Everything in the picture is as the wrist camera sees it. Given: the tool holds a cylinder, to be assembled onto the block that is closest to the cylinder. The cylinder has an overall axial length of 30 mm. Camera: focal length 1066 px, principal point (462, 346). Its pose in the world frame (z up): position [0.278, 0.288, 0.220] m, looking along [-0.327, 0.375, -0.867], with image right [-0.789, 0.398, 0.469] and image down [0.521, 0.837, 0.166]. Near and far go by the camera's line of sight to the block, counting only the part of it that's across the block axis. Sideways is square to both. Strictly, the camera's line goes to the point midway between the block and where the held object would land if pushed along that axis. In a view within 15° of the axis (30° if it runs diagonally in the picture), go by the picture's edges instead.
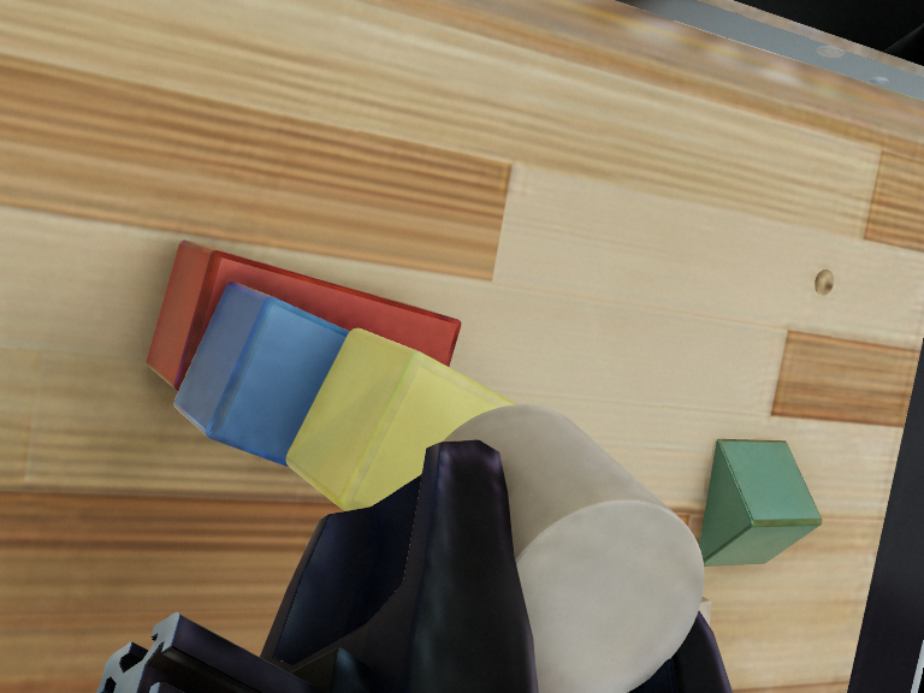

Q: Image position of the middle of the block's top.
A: (449, 462)
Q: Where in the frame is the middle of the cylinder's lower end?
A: (506, 495)
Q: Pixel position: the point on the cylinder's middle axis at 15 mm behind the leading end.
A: (549, 546)
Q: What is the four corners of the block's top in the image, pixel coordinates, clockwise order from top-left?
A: (418, 351), (549, 421), (478, 566), (339, 507)
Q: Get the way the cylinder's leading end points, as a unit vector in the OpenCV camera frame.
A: [-0.34, -0.32, 0.88]
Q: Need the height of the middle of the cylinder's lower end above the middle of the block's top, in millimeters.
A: 30 mm
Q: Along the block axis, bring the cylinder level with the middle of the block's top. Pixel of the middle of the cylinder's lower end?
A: (414, 443)
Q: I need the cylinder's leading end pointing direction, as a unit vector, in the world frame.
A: [-0.19, -0.07, -0.98]
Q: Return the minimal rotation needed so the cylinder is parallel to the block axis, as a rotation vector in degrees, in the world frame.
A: [4, -11, 0]
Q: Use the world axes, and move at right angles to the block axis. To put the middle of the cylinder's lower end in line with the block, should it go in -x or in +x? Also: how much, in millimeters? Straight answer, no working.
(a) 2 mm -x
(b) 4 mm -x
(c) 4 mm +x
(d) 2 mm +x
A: b
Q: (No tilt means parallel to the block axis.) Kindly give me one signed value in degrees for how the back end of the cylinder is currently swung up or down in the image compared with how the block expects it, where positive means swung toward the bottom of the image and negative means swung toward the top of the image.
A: +12°
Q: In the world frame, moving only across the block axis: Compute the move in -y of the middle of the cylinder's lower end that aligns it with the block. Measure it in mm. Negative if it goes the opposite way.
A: -7
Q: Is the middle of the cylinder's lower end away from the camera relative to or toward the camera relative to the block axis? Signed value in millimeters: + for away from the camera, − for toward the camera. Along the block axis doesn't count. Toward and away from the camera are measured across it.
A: -8
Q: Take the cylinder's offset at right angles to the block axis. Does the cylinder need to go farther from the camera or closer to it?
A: Farther from the camera, by 8 mm.
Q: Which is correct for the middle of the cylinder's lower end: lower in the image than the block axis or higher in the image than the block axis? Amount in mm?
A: 0 mm
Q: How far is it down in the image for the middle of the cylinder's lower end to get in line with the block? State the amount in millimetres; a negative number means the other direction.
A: 0
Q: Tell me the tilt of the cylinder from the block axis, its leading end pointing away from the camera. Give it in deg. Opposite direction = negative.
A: 2
